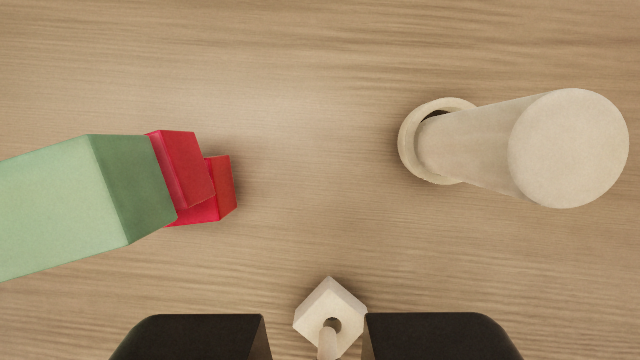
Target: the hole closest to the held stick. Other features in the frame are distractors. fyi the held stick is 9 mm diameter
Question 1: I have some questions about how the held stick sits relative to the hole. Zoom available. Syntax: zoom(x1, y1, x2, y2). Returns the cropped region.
zoom(260, 260, 360, 360)
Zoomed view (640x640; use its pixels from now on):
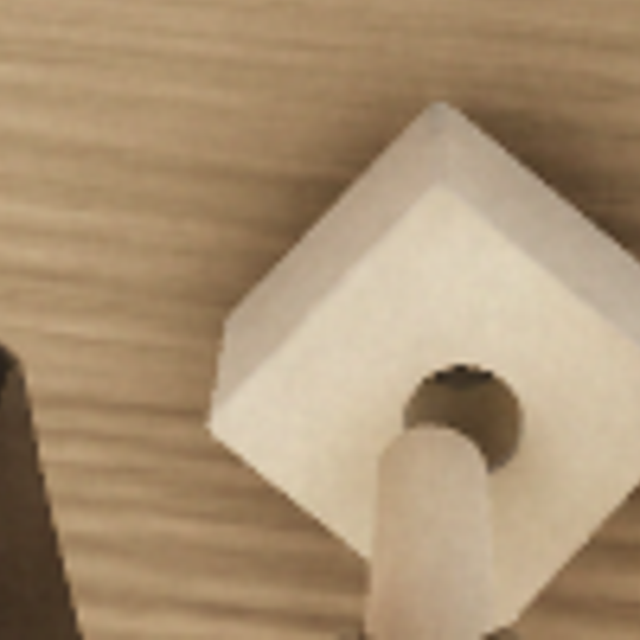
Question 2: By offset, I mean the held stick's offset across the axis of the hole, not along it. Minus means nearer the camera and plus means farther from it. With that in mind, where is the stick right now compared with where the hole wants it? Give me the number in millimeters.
+3.3 mm
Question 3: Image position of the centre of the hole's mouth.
(464, 424)
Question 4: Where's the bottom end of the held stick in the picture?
(431, 475)
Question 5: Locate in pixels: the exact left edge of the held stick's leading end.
(375, 475)
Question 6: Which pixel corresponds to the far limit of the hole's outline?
(464, 480)
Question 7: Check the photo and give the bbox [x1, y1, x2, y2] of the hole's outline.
[405, 369, 523, 478]
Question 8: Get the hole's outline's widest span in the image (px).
117 px
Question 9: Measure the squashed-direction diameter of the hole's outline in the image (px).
109 px
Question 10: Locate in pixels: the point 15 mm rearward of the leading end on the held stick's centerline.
(430, 598)
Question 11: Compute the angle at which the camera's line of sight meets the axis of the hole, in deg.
31.9°
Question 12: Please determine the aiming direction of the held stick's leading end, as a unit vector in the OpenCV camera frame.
[0.03, -0.12, 0.99]
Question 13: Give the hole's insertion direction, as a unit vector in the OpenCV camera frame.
[0.02, -0.13, 0.99]
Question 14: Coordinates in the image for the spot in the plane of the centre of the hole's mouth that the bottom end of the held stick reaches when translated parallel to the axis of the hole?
(431, 462)
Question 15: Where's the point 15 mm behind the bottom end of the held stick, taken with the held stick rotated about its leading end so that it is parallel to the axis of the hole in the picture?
(432, 600)
